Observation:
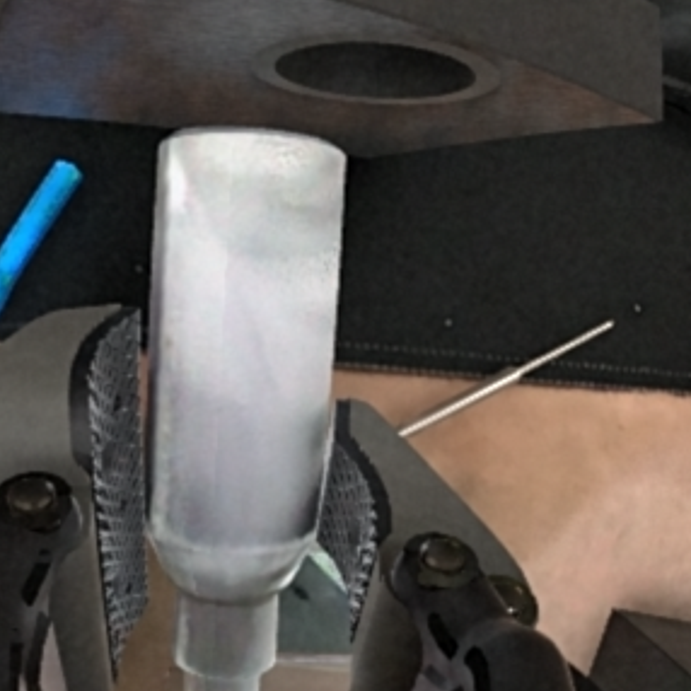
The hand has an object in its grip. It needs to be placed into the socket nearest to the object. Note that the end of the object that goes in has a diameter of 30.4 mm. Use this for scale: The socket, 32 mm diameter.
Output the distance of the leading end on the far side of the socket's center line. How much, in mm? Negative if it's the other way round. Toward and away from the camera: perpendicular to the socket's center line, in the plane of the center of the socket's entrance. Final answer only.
6

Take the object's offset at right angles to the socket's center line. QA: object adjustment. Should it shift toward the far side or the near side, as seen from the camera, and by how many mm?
Near side, 6 mm

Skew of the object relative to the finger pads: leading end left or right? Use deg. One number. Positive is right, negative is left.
0.9

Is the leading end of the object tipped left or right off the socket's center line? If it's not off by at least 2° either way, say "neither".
neither

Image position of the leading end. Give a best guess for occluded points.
(252, 137)

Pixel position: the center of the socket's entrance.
(374, 73)

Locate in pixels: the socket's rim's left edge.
(273, 67)

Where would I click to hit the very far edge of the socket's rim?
(366, 97)

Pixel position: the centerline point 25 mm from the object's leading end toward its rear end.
(243, 286)

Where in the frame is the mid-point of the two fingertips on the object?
(233, 416)

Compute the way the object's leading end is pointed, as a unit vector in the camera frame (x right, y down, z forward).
[0.06, -0.98, -0.18]

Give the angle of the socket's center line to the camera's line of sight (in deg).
73.6

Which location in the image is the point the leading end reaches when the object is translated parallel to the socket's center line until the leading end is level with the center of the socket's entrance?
(255, 76)
